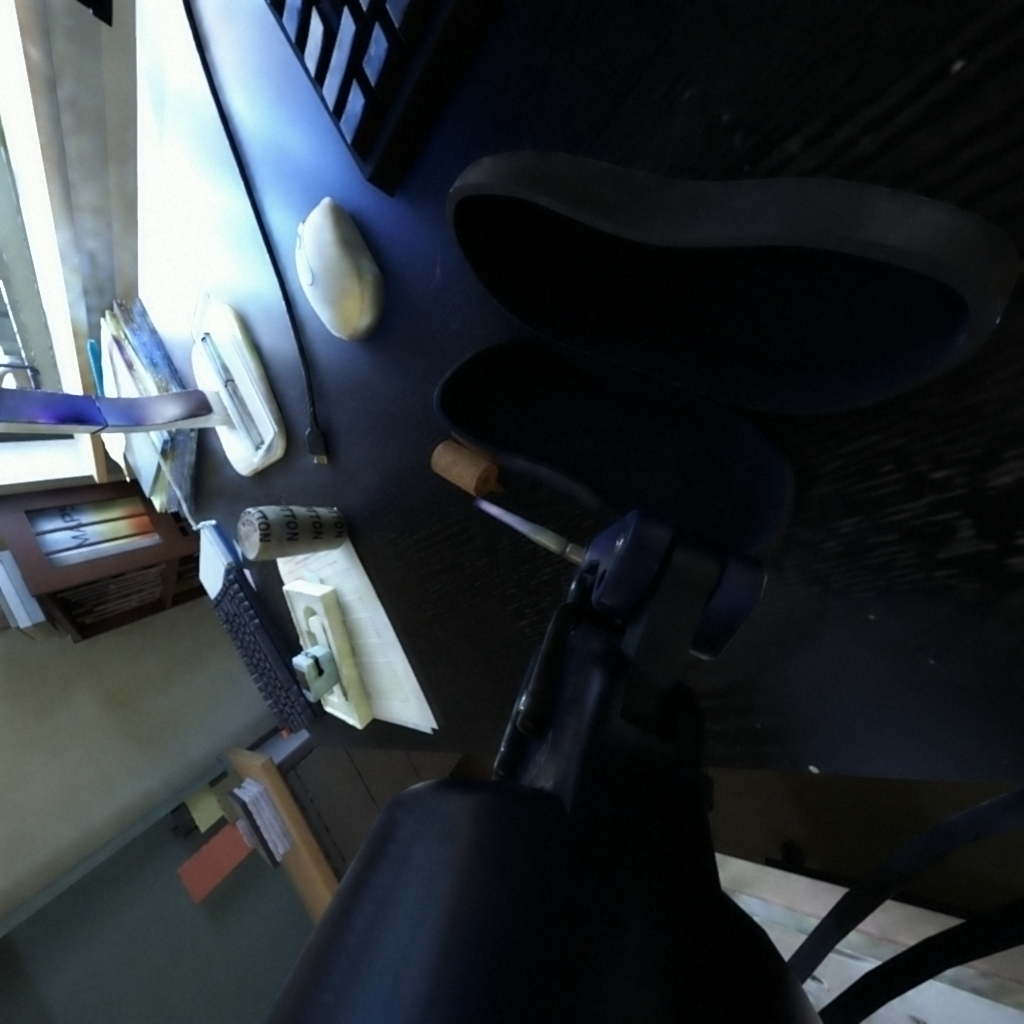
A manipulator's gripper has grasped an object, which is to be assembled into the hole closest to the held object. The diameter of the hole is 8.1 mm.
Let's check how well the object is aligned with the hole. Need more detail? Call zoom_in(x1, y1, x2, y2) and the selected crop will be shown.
zoom_in(420, 440, 520, 540)
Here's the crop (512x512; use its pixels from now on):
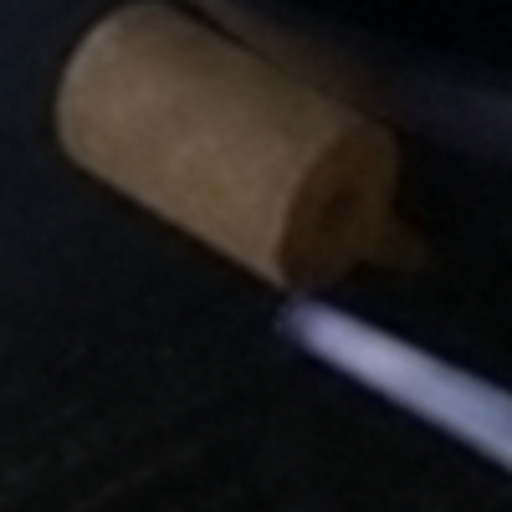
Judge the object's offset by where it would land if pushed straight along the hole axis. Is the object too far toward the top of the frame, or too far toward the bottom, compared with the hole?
Too far toward the bottom
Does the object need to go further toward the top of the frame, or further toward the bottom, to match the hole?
Further toward the top
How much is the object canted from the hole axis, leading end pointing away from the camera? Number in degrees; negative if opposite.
-3
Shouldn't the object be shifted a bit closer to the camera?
No
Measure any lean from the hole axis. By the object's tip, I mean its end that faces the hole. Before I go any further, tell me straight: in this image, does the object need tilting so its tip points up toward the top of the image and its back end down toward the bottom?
Yes
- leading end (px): (292, 315)
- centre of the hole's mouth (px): (339, 210)
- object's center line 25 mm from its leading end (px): (468, 409)
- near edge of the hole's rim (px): (326, 201)
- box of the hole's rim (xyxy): [317, 180, 360, 240]
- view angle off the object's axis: 66°
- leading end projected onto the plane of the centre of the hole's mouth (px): (269, 300)
